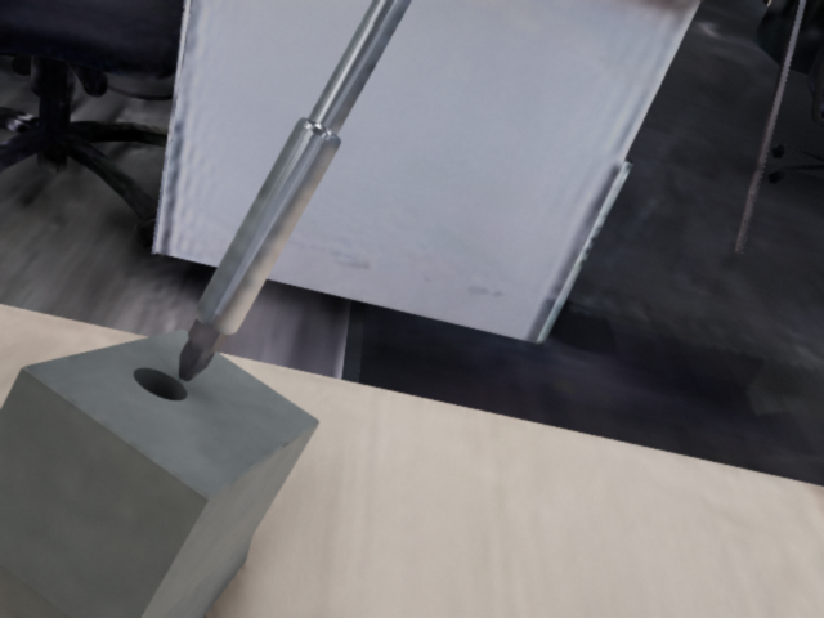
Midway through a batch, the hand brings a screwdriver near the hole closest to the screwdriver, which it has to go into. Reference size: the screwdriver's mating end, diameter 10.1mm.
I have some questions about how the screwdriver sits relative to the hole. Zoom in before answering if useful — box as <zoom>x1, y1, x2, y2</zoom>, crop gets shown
<zoom>110, 280, 280, 450</zoom>
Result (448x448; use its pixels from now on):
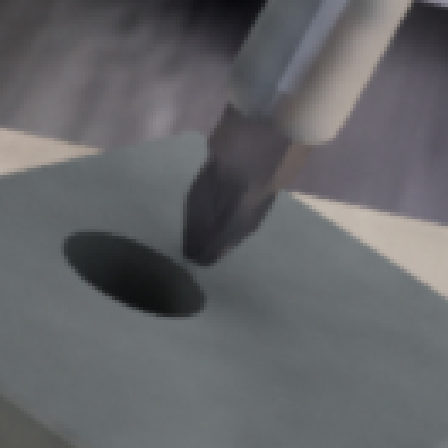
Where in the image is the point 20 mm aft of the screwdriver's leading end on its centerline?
(311, 51)
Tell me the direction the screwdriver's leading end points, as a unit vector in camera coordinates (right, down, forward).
[-0.50, 0.86, 0.10]
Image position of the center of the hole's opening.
(135, 273)
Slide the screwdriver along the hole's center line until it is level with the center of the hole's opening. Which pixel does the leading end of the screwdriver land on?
(189, 272)
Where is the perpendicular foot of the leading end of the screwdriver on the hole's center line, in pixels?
(142, 260)
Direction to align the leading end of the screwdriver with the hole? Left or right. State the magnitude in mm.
Left, 3.7 mm
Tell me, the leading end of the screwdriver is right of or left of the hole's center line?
Right
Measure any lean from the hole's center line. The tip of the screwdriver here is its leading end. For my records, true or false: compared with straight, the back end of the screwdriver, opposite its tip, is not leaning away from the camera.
False
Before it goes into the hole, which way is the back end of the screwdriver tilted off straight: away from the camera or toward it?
The back end is tilted 5° away from the camera.
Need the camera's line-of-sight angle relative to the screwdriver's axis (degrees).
72°
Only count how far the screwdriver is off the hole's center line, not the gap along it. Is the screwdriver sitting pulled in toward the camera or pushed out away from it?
Pushed out away from the camera, 4.8 mm.
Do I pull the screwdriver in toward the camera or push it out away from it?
Pull it in toward the camera, 4.8 mm.
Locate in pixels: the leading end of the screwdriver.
(196, 259)
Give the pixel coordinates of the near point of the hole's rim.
(118, 301)
